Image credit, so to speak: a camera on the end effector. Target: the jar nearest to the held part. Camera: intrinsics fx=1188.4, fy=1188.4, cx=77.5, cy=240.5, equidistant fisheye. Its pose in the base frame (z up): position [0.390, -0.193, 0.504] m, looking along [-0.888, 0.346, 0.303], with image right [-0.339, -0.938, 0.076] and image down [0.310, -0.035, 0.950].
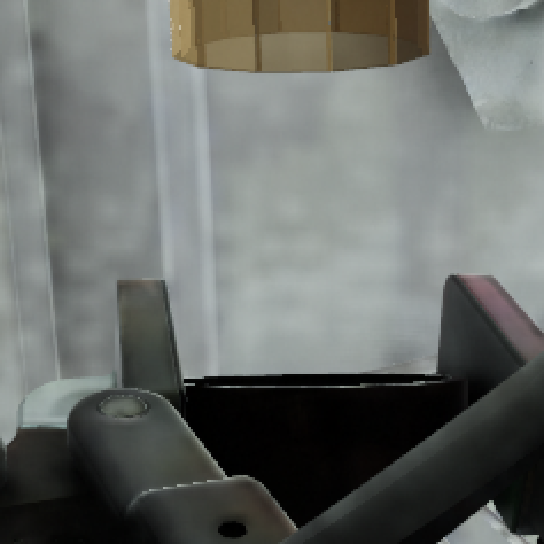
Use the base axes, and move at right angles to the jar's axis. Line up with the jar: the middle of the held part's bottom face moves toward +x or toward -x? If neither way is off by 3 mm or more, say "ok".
-x
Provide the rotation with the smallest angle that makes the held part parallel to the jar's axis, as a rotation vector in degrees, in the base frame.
[-4, -22, 0]
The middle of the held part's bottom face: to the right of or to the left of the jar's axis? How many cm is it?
0.03 cm right
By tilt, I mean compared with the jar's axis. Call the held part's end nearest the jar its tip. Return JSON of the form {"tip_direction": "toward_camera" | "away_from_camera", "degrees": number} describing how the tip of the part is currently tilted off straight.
{"tip_direction": "away_from_camera", "degrees": 22.4}
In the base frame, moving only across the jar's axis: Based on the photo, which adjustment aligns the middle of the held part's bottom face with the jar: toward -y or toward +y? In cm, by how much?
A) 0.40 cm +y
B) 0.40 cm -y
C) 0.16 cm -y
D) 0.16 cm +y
A
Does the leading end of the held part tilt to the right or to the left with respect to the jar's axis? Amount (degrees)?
0.1° left
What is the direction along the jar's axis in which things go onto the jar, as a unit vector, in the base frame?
[0.00, 0.00, -1.00]
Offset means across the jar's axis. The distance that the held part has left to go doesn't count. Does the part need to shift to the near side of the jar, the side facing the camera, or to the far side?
far
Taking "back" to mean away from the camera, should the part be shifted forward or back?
back
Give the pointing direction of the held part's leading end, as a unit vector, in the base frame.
[-0.38, 0.07, -0.92]
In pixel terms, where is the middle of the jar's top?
[302, 50]
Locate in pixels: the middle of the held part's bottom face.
[311, 379]
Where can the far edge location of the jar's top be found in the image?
[302, 32]
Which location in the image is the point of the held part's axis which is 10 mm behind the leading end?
[311, 450]
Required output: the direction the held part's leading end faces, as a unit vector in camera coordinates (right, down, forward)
[0.00, -1.00, 0.08]
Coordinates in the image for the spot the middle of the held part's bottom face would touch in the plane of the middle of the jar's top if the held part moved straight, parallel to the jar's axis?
[306, 77]
